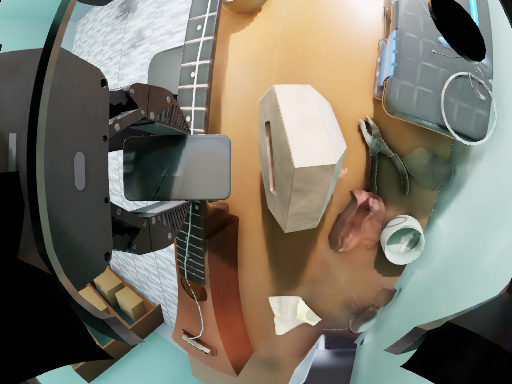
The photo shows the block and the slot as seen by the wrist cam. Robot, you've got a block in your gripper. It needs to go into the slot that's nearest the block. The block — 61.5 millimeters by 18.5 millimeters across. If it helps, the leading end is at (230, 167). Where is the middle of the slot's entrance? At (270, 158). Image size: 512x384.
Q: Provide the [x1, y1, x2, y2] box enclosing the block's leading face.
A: [229, 137, 231, 196]
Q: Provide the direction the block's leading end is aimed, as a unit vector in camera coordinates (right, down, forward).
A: [0.98, -0.01, 0.21]
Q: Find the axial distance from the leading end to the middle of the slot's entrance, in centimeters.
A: 3.59 cm
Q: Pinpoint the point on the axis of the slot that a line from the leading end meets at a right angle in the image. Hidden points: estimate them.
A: (230, 162)
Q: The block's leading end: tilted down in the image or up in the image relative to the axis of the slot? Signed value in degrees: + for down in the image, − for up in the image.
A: 7
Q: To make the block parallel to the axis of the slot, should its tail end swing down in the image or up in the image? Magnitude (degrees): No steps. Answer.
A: down, 7°
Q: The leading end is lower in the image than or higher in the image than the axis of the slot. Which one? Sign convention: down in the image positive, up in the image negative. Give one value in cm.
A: 0.46
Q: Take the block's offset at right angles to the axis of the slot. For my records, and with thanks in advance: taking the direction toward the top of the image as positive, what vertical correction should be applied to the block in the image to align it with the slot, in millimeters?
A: +4.6 mm
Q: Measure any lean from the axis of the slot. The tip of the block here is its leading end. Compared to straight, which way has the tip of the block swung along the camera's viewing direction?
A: Away from the camera
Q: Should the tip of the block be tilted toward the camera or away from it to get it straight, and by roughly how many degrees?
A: Toward the camera, 4°
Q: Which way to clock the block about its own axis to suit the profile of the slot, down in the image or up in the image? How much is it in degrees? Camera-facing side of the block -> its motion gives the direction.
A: down, 7°
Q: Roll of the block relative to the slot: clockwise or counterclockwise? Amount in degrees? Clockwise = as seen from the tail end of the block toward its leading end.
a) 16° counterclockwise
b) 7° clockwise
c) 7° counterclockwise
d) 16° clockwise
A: c
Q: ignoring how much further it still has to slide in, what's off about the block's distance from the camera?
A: it's too far
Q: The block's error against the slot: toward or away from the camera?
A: Away
